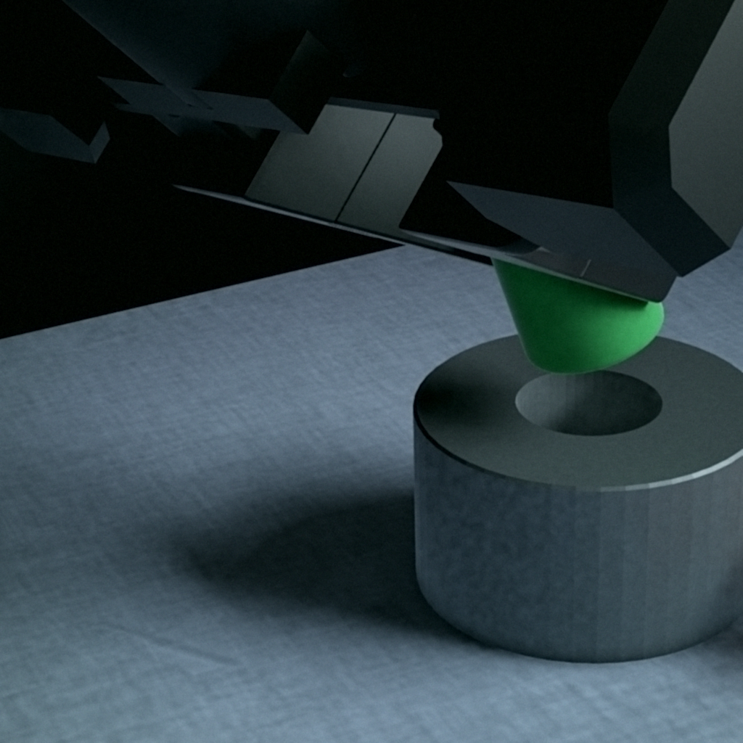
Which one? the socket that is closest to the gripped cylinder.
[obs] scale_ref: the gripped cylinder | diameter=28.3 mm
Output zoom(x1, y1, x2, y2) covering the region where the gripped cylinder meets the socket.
zoom(440, 200, 720, 480)
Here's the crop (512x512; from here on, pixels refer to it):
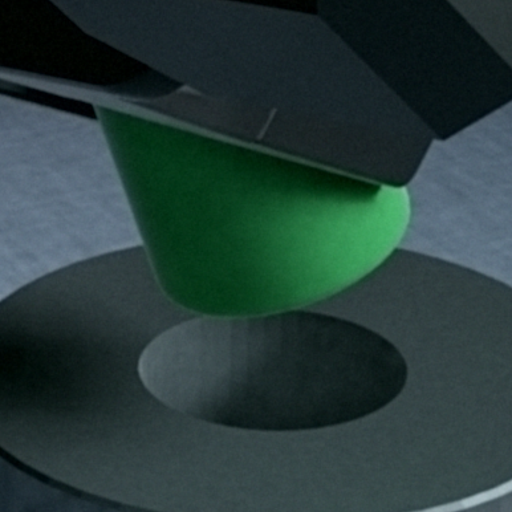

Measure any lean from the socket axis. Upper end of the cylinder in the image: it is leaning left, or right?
left

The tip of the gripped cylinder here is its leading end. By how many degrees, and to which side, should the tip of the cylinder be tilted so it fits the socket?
17° to the left

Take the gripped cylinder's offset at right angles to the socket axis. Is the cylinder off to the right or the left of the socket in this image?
The right

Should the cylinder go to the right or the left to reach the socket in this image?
The left

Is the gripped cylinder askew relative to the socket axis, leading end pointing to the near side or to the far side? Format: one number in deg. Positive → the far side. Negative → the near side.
6

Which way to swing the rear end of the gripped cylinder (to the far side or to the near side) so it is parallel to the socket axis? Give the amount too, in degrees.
6° to the far side

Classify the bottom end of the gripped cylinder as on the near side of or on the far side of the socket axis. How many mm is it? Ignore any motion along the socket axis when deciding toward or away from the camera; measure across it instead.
2.5 mm to the near side

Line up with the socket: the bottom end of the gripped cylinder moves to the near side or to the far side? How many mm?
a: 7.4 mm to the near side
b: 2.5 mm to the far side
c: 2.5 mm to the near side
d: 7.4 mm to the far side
b
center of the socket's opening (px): (272, 367)
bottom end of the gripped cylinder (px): (284, 247)
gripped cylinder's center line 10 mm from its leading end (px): (258, 170)
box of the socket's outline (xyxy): [139, 309, 407, 430]
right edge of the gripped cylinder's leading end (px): (413, 216)
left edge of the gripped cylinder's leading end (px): (158, 278)
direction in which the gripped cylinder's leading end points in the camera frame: [0.33, 0.82, 0.47]
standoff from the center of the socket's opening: 15.9 mm
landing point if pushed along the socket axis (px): (281, 378)
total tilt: 18°
